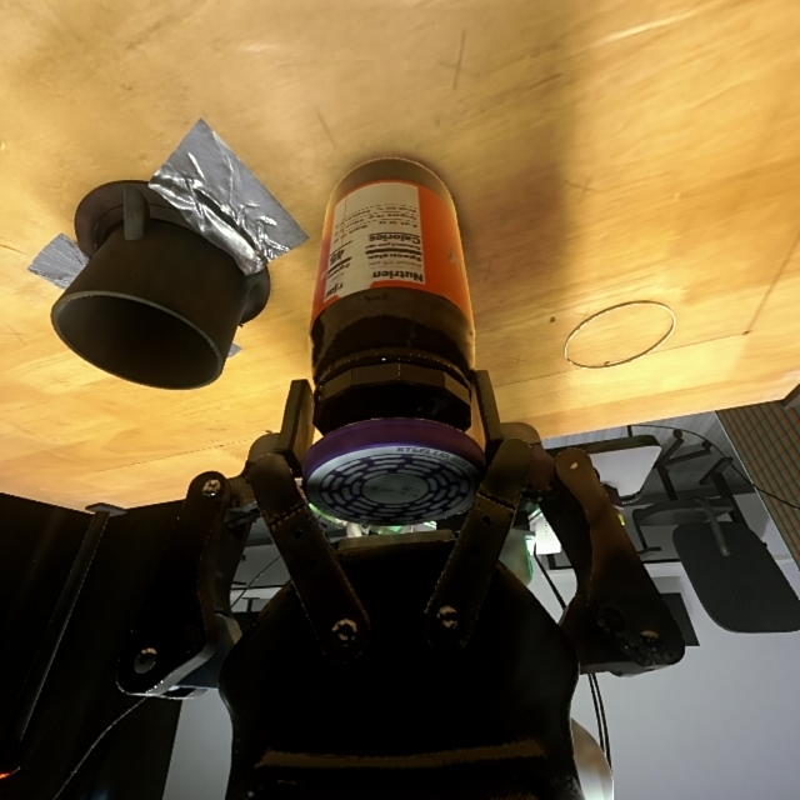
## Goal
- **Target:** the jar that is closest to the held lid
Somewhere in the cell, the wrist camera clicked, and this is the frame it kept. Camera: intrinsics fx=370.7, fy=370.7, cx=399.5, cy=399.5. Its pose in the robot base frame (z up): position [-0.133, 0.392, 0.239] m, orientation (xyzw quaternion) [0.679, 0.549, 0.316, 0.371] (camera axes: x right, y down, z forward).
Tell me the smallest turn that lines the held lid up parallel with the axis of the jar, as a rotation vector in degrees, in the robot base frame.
[2, 8, 0]
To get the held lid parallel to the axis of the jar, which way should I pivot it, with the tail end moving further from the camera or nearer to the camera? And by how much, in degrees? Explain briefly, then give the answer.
If it were straight, the held lid would be seen about 69° from end-on
It's seen about 61° from end-on
Its tail end leans 69 - 61 = 8° nearer to the camera, so its leading end points further from the camera
Answer: Further, 8°
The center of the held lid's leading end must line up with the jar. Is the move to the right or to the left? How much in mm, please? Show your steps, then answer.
Leading end at x=394, y=470, jar at x=393, y=425
Gap along the axis ≈ 16.0 mm
Pushed straight on, it lands at x=394, y=432
Its miss has a component of 0.9 px to the right
Scale that way ≈ 2.58 px/mm
Offset = 0.9 / 2.58 = 0.3 mm
Answer: Left, 0.3 mm
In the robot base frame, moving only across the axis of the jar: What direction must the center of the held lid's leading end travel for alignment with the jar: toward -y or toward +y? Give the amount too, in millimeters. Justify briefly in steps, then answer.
Move to the right ≈ -0.3 mm, along [0.21, 0.98, 0.00]
Move further from the camera ≈ -5.9 mm, along [0.98, -0.21, 0.00]
y: -0.3 × 0.98 + -5.9 × -0.21 = 0.9 mm
Answer: +y, 0.9 mm
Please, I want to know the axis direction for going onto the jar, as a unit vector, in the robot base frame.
[0.00, 0.00, -1.00]
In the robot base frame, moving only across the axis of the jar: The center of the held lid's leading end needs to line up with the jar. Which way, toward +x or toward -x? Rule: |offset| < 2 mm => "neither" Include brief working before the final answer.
Move to the right ≈ -0.3 mm, along [0.21, 0.98, 0.00]
Move further from the camera ≈ -5.9 mm, along [0.98, -0.21, 0.00]
x: -0.3 × 0.21 + -5.9 × 0.98 = -5.8 mm
Answer: -x
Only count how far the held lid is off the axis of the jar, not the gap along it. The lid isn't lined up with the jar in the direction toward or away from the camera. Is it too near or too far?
Too far
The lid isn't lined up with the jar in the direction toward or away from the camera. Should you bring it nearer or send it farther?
Nearer
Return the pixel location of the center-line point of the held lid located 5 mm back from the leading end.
x=394, y=483
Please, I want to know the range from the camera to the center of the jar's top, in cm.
14.2 cm
